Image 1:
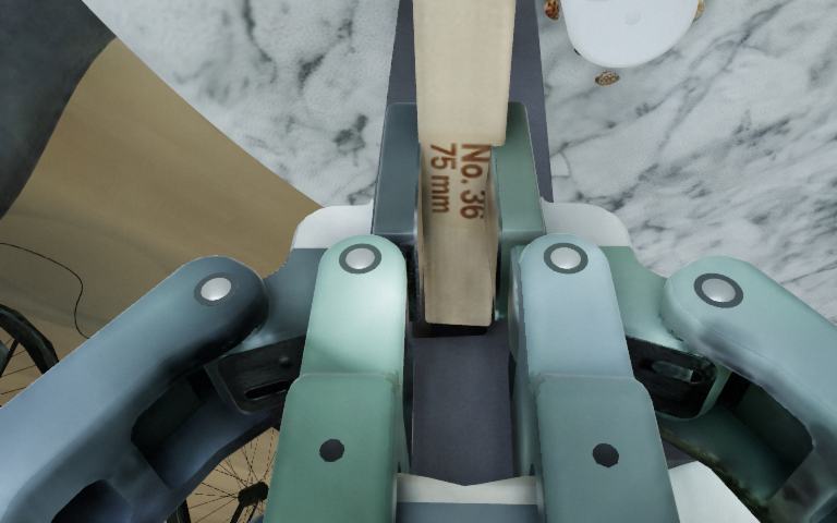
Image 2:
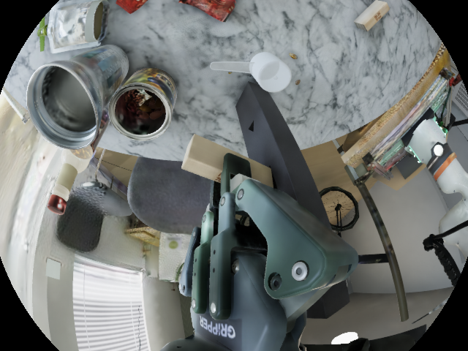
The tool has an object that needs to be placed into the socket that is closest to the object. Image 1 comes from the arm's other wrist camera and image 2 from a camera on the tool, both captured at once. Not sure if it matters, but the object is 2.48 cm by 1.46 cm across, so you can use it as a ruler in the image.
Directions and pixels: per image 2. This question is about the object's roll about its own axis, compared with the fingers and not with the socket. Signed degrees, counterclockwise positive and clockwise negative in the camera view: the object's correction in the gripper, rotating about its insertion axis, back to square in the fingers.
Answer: 3.7°
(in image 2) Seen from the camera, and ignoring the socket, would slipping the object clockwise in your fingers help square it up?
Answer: No
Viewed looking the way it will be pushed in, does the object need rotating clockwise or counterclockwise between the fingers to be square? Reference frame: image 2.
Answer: counterclockwise
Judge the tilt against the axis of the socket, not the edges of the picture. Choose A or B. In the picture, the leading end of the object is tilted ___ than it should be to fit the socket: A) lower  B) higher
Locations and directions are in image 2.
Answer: A
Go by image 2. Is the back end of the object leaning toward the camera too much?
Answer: Yes
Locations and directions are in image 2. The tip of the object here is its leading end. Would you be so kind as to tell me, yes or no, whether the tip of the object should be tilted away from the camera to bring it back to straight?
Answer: No
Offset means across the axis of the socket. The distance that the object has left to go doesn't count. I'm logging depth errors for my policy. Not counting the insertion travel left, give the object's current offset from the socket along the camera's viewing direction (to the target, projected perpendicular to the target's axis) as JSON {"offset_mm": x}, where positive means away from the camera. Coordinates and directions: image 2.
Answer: {"offset_mm": -4.4}
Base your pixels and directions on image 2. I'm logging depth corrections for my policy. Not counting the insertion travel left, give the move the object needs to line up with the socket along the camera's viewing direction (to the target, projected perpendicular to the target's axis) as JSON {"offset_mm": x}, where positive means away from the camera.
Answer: {"offset_mm": 4.4}
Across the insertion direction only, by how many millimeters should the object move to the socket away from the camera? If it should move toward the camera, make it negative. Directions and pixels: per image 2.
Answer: +4.4 mm
